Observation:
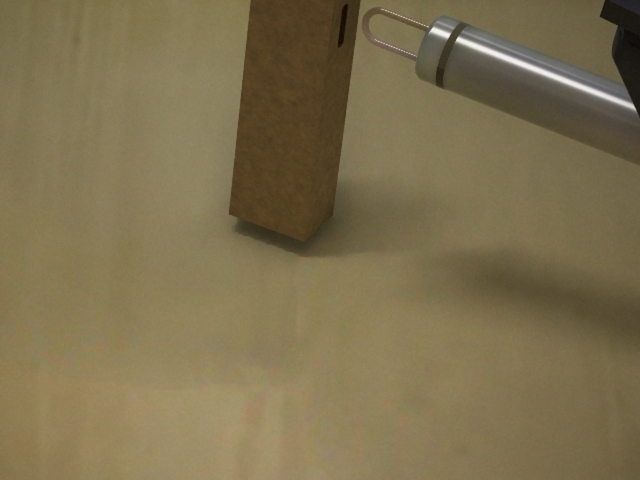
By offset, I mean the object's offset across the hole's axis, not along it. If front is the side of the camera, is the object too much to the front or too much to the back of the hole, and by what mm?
Too much to the front, 3.0 mm.

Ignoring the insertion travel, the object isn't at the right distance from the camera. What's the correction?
Move it farther from the camera.

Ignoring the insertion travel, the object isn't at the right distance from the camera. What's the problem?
It's too close to the camera.

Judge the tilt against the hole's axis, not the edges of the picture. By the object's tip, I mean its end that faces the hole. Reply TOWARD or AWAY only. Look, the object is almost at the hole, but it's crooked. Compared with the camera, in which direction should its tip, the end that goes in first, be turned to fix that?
AWAY

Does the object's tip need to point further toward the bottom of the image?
Yes

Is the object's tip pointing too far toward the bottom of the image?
No

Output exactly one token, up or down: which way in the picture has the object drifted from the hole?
up
